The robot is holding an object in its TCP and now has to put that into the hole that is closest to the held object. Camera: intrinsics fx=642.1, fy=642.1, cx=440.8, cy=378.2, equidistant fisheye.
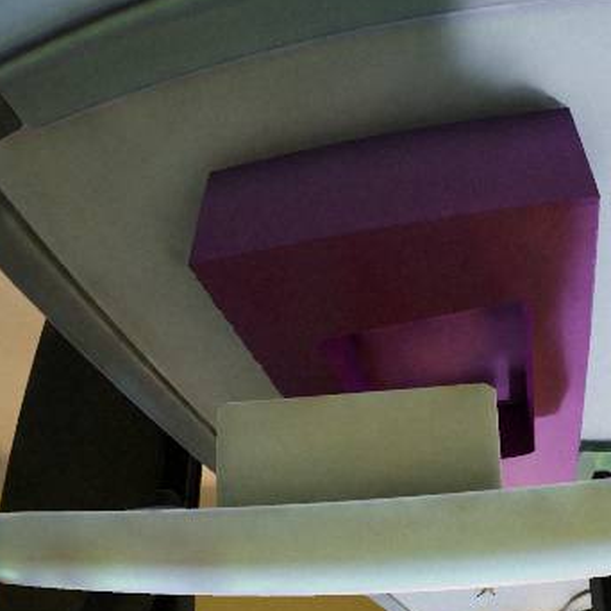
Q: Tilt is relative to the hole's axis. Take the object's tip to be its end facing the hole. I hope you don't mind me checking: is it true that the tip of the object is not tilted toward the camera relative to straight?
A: No

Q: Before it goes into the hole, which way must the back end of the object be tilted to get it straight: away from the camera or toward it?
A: The back end must be tilted 12° toward the camera.

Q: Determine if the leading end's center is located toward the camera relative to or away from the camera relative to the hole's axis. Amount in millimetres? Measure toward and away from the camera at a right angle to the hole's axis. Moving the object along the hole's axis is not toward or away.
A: 20.6 mm toward

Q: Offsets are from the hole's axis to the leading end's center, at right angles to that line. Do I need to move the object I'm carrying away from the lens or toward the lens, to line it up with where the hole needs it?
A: I need to move it away from the lens.

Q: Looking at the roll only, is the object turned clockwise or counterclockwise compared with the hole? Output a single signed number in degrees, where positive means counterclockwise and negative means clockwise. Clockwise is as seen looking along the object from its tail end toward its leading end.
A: -7

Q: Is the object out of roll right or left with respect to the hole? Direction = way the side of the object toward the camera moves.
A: Right

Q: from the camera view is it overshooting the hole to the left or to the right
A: to the left

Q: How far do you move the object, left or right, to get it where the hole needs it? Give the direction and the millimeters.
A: 12.9 mm right

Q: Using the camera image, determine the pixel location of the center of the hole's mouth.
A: (446, 408)

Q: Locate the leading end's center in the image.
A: (376, 438)

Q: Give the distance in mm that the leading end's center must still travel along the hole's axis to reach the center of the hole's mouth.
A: 15.6 mm

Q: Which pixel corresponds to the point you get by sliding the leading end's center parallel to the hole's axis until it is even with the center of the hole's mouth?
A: (374, 356)

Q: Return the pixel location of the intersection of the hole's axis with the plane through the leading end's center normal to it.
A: (453, 481)

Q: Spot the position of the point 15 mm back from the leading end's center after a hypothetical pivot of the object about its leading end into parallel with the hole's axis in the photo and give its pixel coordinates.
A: (379, 528)

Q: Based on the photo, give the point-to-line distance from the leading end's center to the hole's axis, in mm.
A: 24.3
